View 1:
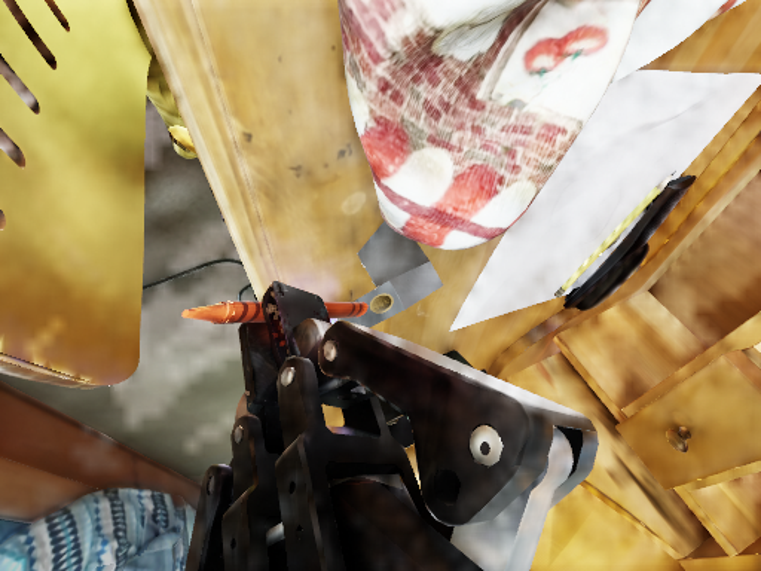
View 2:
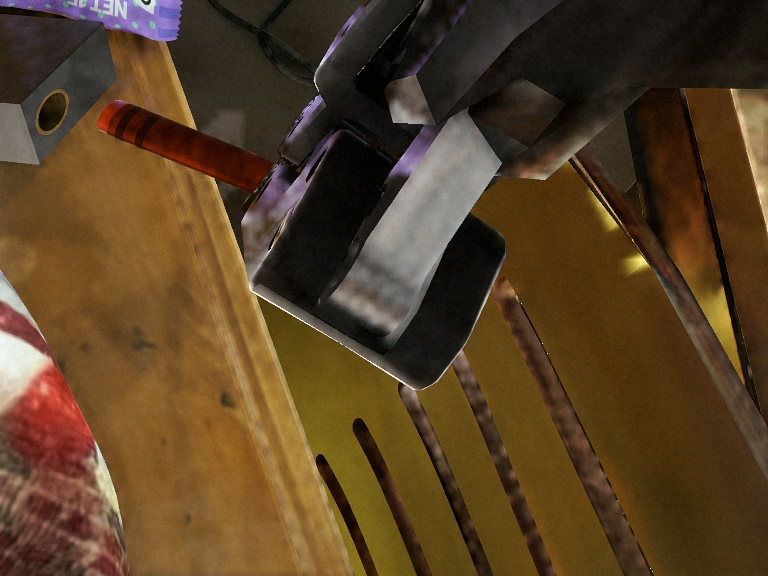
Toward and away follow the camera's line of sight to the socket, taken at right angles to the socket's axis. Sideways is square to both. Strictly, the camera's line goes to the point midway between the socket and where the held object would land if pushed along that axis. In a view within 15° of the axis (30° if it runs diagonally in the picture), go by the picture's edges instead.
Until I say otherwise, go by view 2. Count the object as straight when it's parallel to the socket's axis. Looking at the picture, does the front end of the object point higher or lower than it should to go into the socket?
higher
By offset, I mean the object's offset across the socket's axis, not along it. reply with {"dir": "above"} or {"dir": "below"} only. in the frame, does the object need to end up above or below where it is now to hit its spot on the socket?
{"dir": "below"}
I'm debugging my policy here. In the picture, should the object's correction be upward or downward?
Downward
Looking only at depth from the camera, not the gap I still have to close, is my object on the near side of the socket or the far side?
It's on the far side.
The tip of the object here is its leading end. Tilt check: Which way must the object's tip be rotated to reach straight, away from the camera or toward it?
The tip must be rotated 4° away from the camera.
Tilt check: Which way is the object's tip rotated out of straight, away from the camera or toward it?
The tip is rotated 4° toward the camera.
